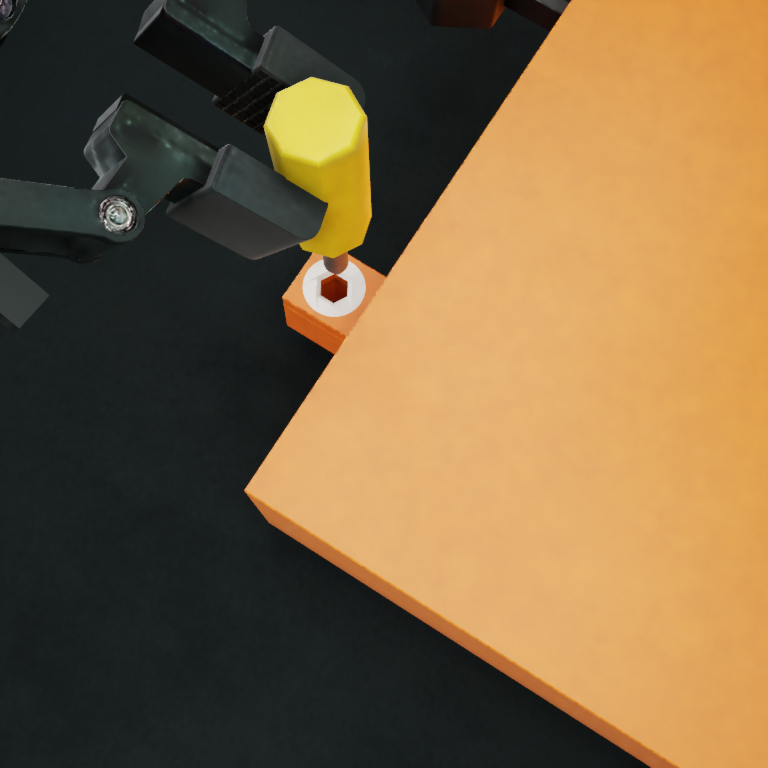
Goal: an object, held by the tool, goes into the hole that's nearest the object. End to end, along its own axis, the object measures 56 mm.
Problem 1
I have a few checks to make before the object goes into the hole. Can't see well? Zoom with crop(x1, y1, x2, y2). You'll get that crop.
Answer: crop(210, 180, 420, 390)
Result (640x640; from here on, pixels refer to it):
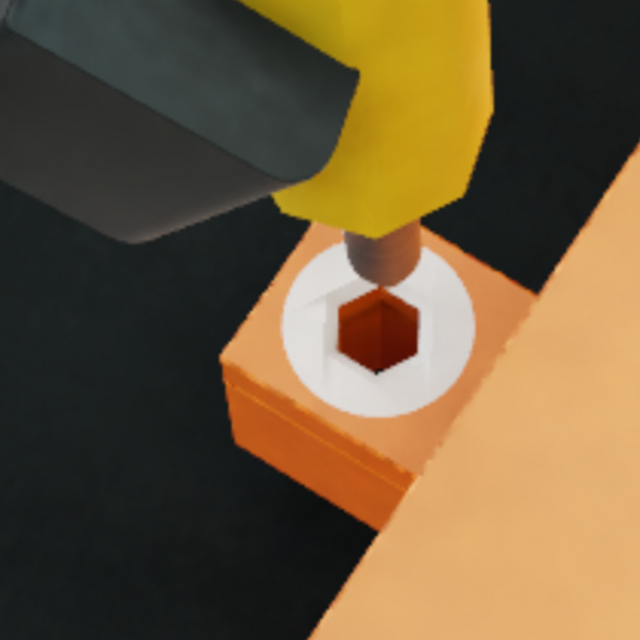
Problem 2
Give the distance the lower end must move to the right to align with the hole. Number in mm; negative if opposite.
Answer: -0.7
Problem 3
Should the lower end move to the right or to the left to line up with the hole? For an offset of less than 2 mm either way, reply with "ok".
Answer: ok
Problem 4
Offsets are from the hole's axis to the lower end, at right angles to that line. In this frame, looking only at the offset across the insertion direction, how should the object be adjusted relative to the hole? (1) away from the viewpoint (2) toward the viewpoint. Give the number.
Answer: 1
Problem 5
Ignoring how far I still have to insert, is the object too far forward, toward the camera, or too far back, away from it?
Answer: It's too far forward.
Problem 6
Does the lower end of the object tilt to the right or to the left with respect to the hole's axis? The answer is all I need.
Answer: Right
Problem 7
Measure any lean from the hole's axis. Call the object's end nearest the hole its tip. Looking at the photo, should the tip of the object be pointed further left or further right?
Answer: It should be pointed further left.
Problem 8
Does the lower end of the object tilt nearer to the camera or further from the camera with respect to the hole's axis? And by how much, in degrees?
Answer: 1° nearer
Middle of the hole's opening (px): [378, 325]
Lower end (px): [388, 273]
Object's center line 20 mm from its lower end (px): [368, 143]
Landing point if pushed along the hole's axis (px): [387, 406]
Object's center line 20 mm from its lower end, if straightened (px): [388, 150]
